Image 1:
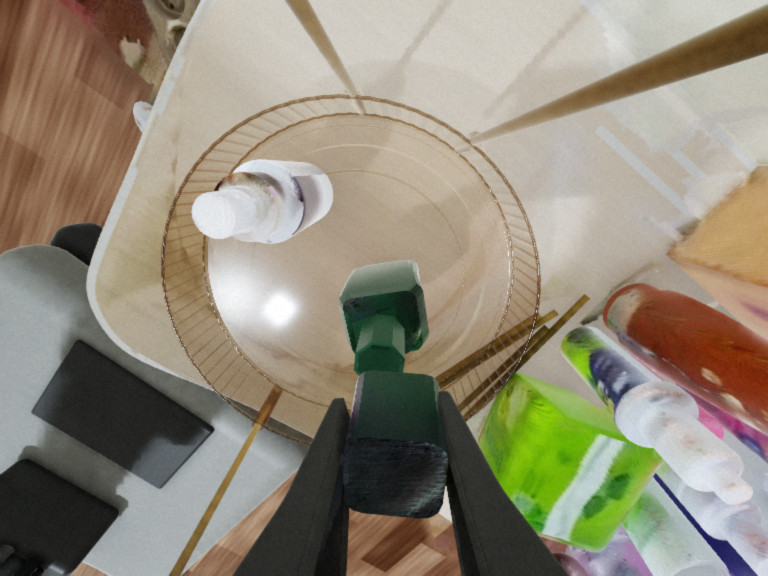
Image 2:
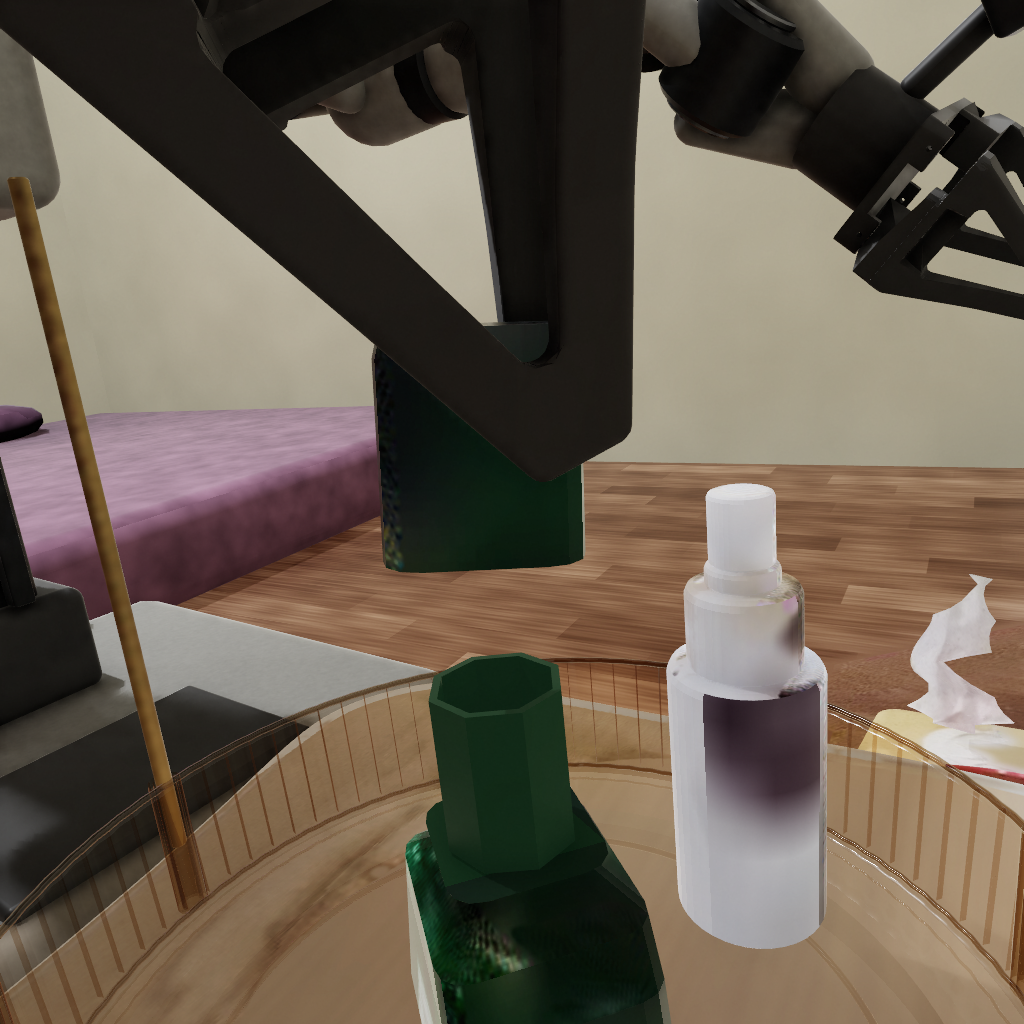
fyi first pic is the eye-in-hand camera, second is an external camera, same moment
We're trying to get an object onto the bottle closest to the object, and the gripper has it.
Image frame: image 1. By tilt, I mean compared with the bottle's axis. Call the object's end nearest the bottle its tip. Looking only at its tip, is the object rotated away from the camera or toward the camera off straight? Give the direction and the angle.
Away from the camera, 4.0°

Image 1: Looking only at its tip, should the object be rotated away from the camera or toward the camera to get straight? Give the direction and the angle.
Toward the camera, 4.0°

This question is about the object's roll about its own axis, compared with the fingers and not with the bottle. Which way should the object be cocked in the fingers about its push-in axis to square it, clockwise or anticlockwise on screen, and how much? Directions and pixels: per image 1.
anticlockwise, 8.6°

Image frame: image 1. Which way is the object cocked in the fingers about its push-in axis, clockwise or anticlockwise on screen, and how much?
clockwise, 8.6°

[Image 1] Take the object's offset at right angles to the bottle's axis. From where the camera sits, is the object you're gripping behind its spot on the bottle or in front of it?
In front

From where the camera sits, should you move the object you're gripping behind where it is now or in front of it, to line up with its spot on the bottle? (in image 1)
Behind

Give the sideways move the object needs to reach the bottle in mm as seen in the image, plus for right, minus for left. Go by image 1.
-8 mm
